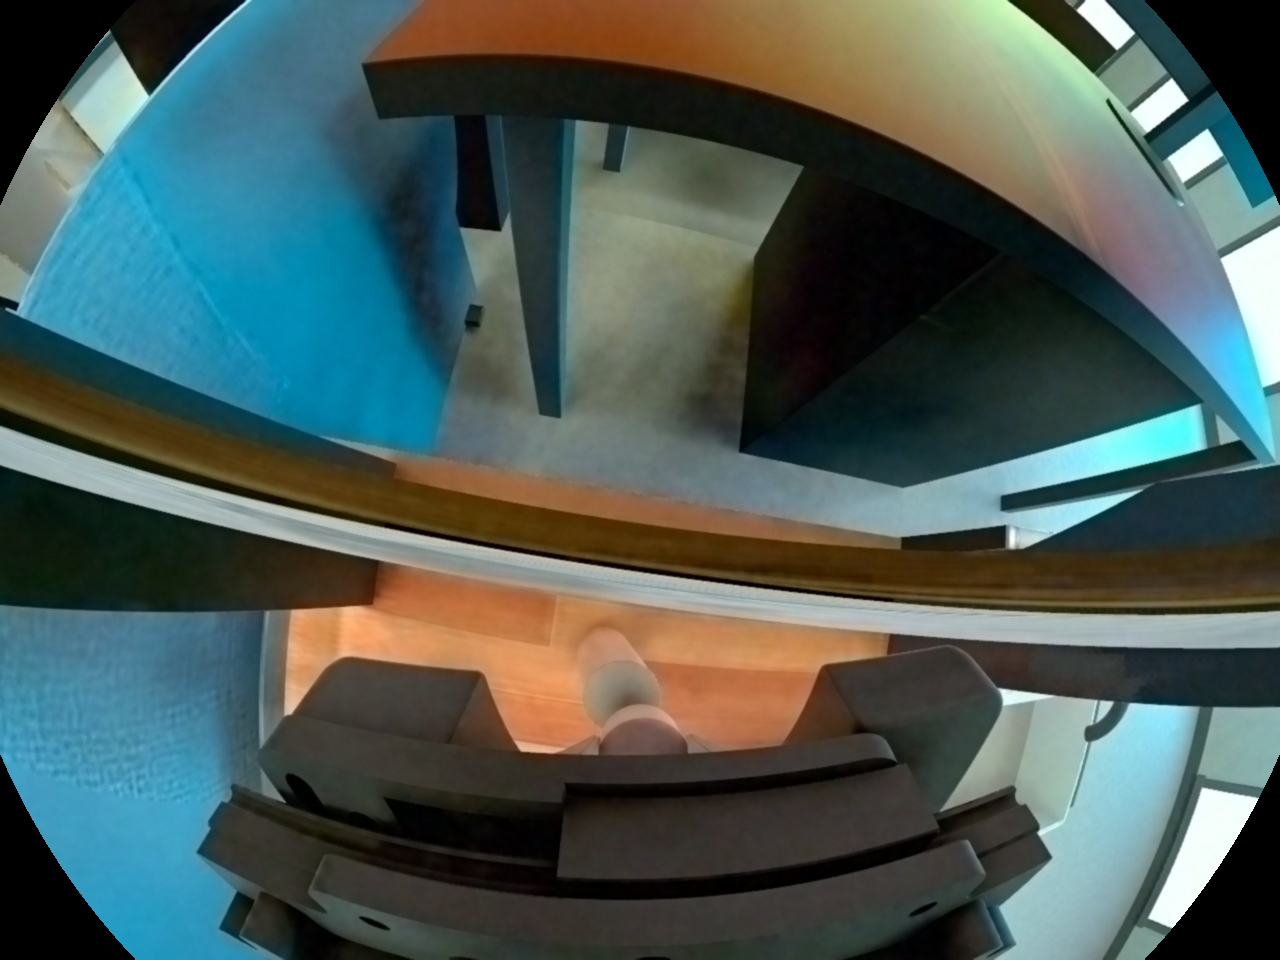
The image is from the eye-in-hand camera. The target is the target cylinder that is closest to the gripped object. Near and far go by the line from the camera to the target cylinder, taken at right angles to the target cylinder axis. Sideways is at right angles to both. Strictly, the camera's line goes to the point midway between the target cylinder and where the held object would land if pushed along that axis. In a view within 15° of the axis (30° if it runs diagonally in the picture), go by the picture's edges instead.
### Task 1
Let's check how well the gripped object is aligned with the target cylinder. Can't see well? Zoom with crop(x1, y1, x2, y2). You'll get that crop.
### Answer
crop(530, 660, 730, 860)
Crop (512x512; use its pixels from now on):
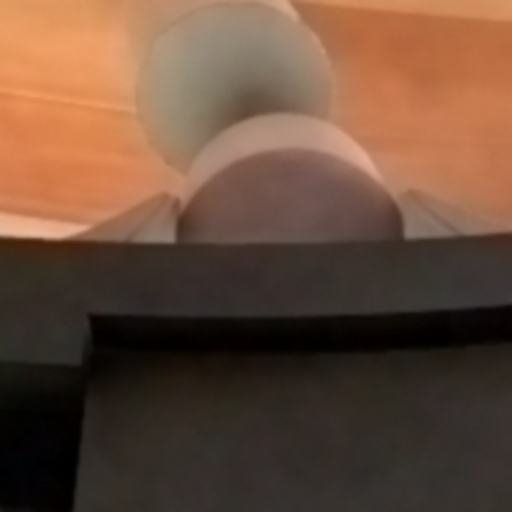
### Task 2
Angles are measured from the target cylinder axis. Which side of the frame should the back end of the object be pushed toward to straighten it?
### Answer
Right
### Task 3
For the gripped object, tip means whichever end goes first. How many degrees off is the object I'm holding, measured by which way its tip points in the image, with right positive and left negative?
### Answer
3.0°
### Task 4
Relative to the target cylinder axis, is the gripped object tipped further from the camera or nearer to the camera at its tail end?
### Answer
nearer
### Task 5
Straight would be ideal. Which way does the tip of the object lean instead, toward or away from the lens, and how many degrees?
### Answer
Away from the lens, 10.6°
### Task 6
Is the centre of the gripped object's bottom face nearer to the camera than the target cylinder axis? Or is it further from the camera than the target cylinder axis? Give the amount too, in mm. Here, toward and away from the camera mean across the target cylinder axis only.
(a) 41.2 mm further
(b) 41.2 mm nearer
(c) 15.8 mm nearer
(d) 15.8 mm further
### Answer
d
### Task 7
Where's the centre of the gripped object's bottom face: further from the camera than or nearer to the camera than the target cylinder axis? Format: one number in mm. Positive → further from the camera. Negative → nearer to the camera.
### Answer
15.8
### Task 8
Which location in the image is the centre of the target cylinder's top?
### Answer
(236, 96)
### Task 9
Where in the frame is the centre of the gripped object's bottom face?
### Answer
(282, 208)
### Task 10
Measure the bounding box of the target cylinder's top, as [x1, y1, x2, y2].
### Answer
[135, 0, 334, 188]
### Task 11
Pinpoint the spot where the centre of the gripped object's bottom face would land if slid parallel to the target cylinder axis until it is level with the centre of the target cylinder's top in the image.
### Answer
(272, 186)
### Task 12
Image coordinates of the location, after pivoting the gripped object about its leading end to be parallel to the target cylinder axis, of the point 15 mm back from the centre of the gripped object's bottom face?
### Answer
(299, 248)
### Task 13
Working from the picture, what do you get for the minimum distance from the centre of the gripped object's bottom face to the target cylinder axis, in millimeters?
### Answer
15.8 mm
